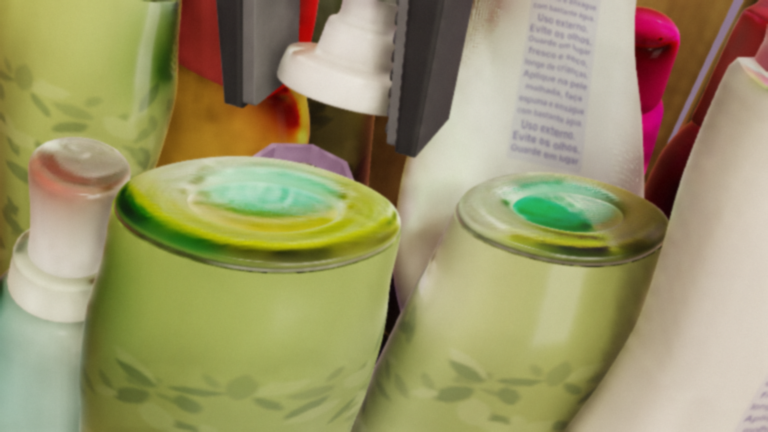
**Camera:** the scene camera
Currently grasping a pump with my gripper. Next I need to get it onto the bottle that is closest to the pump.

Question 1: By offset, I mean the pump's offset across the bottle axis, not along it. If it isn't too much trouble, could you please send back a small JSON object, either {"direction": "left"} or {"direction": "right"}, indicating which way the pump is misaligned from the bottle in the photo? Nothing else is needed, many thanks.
{"direction": "right"}
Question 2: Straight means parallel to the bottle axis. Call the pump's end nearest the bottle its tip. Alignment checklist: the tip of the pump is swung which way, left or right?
left
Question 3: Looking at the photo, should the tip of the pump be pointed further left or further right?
It should be pointed further right.
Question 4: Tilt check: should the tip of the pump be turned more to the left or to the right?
right
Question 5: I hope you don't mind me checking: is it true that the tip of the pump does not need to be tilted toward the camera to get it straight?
Yes
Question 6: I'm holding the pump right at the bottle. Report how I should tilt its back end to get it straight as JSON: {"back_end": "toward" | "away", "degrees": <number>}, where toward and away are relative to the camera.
{"back_end": "toward", "degrees": 17}
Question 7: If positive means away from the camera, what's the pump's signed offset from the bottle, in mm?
+1.0 mm
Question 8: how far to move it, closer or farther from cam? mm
closer, 1.0 mm
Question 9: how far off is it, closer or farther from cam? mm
farther, 1.0 mm
